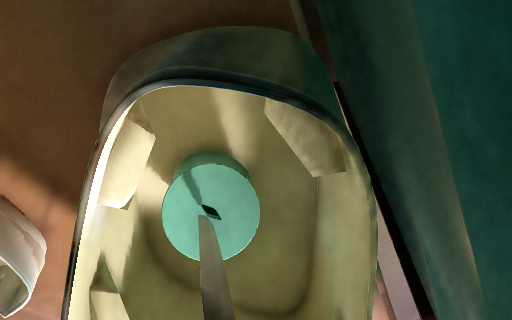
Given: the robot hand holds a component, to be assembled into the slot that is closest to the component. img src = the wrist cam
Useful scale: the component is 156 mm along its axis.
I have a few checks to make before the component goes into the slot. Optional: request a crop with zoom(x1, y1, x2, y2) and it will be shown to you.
zoom(160, 160, 260, 260)
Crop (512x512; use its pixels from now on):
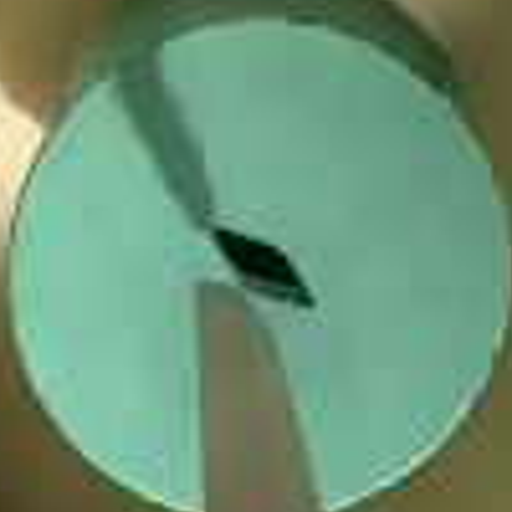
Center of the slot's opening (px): (263, 269)
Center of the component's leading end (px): (232, 296)
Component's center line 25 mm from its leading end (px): (241, 373)
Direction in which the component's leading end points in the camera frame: [-0.13, -0.13, 0.98]
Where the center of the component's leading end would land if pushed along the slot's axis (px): (230, 292)
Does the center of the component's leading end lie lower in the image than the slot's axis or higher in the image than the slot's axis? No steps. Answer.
Lower
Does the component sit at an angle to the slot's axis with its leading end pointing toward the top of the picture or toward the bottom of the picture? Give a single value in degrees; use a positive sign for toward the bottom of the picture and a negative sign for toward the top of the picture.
-8
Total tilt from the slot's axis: 8°
